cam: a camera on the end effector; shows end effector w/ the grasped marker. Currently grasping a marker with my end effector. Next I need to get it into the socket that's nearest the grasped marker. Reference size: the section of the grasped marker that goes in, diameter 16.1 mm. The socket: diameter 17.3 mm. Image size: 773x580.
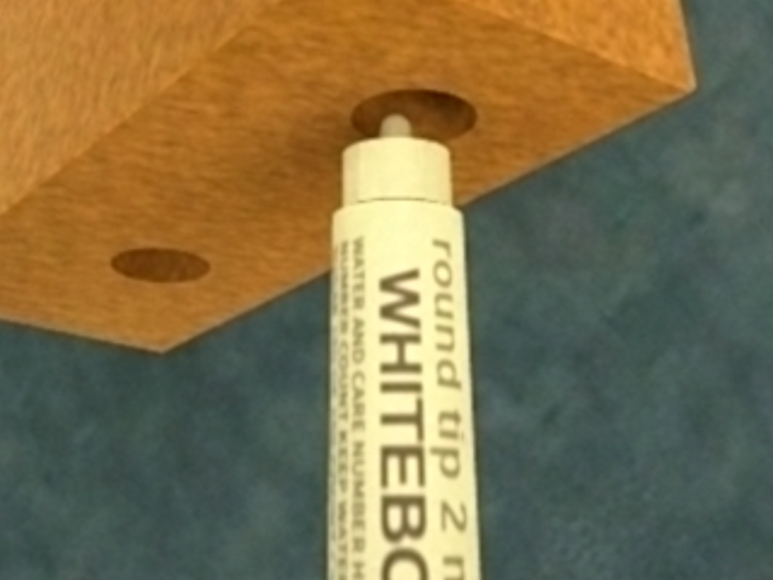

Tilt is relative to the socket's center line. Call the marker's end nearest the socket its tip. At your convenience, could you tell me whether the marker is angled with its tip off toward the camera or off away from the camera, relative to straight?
Toward
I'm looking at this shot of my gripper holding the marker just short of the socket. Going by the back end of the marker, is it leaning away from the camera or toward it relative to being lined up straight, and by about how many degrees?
Away from the camera, 7°
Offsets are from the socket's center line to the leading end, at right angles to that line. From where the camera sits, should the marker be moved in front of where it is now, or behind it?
behind
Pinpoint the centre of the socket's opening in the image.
(413,118)
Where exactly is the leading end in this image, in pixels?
(395,115)
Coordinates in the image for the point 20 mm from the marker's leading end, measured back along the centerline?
(398,277)
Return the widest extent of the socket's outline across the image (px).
127
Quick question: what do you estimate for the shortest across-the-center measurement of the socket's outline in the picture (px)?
56
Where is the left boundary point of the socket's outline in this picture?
(350,119)
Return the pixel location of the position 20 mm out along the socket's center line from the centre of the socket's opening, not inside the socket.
(417,267)
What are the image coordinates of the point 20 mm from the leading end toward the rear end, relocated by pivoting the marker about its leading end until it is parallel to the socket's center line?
(398,271)
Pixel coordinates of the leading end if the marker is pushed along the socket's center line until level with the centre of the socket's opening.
(395,96)
